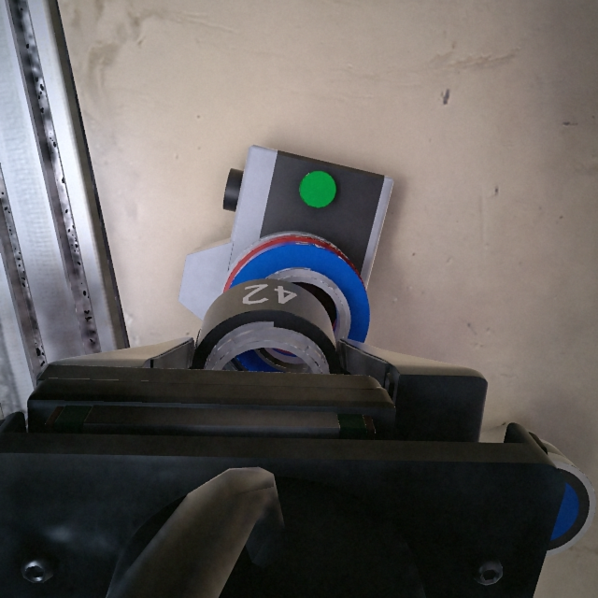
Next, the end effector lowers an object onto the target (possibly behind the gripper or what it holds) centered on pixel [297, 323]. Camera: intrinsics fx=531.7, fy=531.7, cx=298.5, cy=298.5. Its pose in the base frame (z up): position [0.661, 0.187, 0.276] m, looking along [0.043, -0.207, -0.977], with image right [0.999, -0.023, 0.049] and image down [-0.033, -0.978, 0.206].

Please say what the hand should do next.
Swing the object's rear end 13° nearer to the camera, pivoting on its leading end. Shift the object 12.3 mm to the right and 3.2 mm nearer to the camera. Then push it straight on.

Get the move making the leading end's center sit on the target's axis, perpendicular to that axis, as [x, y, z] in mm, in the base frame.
[12.2, 3.6, 0.0]

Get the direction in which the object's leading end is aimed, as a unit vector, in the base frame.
[0.00, 0.22, -0.98]

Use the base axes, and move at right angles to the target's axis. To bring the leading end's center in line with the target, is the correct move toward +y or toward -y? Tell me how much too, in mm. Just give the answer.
+y, 3.6 mm

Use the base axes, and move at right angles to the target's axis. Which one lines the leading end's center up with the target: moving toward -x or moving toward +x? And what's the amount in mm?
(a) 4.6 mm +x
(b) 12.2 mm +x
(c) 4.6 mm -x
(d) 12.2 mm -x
b

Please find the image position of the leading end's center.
(266, 339)

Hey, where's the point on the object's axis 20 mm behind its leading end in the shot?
(266, 367)

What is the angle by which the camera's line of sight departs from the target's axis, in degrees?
15°

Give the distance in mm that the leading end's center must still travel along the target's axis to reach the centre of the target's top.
Hard to tell when looking along the axis: probably 3 to 25 mm. A look from the side would help.

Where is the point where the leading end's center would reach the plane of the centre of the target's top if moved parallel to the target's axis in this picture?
(267, 334)

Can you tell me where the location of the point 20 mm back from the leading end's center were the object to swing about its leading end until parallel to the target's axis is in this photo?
(266, 355)
